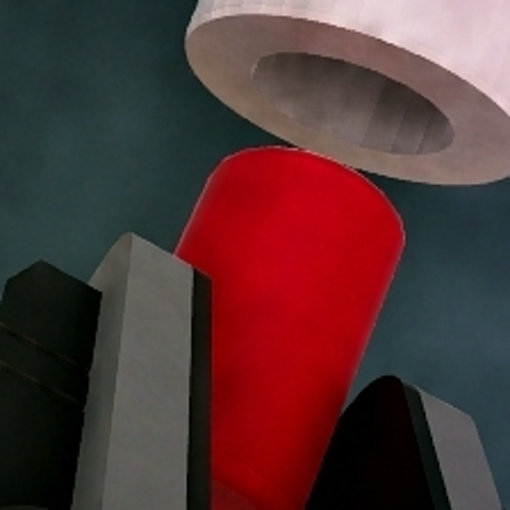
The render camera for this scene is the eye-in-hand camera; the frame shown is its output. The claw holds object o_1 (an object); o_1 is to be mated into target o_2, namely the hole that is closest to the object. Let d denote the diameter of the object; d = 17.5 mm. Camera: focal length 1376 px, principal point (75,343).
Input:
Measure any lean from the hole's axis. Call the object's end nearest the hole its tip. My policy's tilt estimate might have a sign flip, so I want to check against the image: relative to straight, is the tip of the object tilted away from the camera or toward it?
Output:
The tip is tilted away from the camera.
